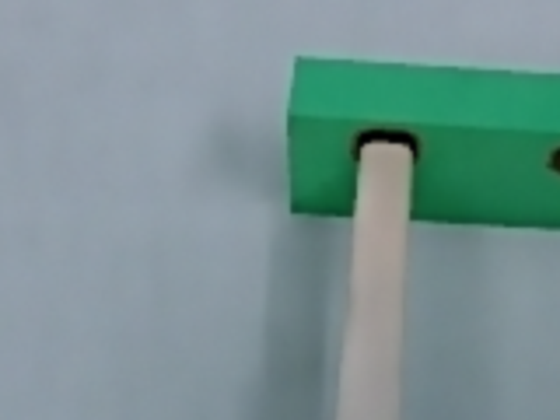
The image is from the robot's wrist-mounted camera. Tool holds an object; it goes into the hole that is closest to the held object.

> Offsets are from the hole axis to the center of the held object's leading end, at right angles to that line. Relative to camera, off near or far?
Far

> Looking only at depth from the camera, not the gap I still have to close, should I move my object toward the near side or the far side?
Toward the near side.

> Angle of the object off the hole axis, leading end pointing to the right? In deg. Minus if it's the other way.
0.8
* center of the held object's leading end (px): [386, 156]
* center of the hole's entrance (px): [386, 148]
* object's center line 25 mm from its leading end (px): [380, 243]
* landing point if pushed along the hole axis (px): [386, 154]
